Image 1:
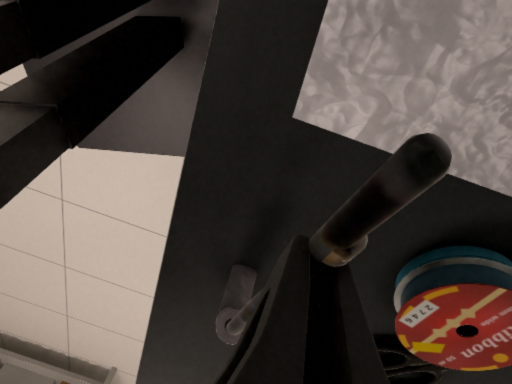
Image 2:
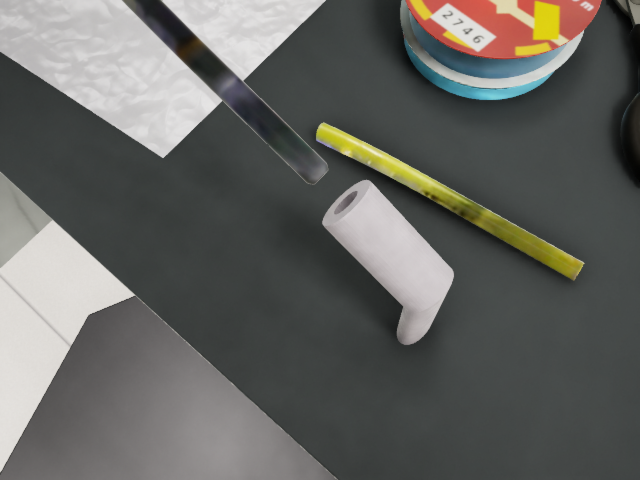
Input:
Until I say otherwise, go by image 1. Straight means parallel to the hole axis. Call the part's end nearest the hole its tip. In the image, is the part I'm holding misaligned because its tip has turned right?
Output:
No
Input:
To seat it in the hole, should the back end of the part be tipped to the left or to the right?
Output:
left
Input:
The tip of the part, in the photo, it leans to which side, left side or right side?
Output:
left
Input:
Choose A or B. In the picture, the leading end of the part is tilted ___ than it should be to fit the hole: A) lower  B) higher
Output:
A
